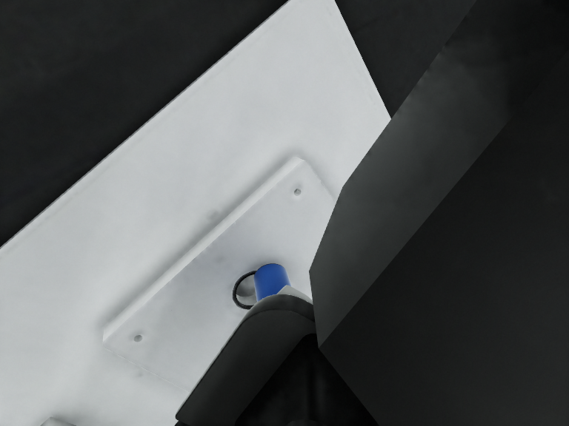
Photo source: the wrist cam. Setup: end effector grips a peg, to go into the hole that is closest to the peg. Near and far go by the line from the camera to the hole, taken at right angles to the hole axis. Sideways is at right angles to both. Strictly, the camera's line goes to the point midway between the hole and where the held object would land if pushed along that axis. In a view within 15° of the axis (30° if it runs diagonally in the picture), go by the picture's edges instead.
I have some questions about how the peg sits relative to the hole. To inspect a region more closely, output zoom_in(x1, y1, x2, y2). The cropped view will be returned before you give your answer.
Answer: zoom_in(220, 220, 320, 320)
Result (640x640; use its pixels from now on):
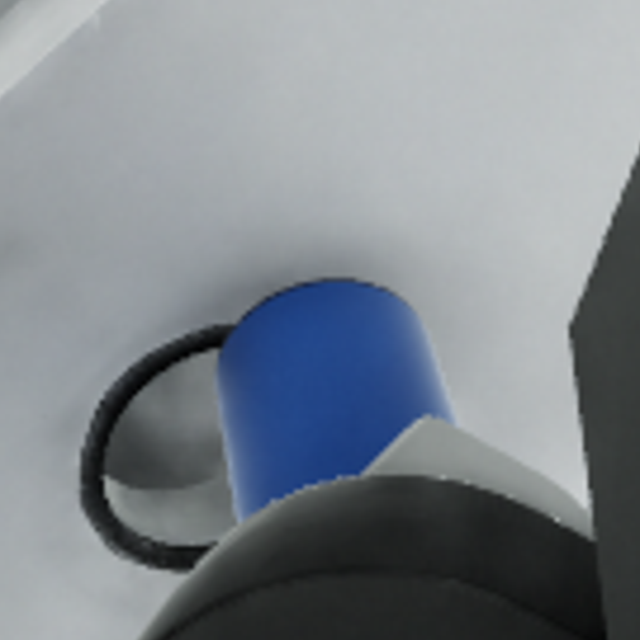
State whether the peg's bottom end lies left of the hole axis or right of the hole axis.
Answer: right
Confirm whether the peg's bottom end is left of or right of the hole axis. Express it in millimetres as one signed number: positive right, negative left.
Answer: 9.5
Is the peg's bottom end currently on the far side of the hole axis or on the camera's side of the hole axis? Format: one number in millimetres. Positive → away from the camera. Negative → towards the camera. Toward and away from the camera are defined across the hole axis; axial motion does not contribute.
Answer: -2.9
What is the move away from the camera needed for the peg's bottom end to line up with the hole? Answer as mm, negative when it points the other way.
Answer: 2.9
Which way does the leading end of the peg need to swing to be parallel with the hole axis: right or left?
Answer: left
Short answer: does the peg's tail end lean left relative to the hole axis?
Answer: yes
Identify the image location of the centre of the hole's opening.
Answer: (218, 450)
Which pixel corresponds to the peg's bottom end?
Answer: (323, 365)
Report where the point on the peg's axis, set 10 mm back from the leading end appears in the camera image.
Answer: (346, 456)
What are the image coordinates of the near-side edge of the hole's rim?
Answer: (164, 370)
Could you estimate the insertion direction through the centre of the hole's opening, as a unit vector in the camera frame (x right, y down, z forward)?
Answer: [-0.40, -0.34, 0.85]
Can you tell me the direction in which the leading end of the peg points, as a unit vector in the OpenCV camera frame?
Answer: [-0.19, -0.44, 0.88]
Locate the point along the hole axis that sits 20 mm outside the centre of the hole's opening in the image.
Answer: (318, 619)
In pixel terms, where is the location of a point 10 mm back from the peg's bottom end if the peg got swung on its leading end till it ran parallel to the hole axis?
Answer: (377, 440)
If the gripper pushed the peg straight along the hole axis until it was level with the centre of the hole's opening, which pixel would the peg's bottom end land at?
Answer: (311, 348)
